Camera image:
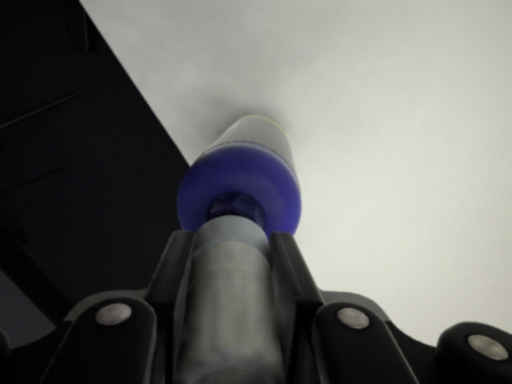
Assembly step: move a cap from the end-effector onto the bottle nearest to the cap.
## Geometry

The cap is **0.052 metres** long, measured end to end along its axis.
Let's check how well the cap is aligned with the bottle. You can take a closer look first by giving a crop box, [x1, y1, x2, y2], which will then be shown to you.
[70, 104, 350, 384]
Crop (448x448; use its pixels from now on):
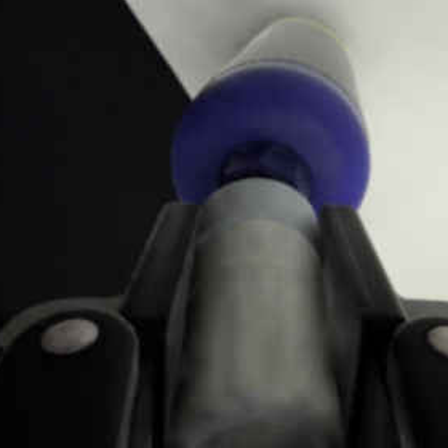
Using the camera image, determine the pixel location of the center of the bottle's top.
(257, 208)
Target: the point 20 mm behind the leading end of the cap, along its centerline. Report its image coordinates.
(256, 296)
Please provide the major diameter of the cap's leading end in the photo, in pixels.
128
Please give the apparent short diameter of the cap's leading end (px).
113
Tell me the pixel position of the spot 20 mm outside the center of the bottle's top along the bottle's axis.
(240, 262)
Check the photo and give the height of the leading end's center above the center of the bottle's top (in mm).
4.5
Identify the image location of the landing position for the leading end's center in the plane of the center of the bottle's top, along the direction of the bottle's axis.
(259, 225)
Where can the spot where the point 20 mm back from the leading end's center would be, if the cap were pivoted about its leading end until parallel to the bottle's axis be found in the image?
(239, 298)
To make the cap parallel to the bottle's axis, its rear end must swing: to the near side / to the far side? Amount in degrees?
3° to the far side
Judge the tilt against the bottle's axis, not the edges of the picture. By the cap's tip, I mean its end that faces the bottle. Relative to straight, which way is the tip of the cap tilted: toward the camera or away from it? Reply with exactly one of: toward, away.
away
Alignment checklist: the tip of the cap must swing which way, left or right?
right
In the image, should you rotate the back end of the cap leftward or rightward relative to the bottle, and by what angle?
Leftward, 7°
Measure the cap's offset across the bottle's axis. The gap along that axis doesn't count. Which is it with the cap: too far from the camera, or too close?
Too far from the camera, 3.5 mm.
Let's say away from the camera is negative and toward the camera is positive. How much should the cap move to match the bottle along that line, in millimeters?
+3.5 mm
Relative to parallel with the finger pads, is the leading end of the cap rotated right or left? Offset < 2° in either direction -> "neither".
neither
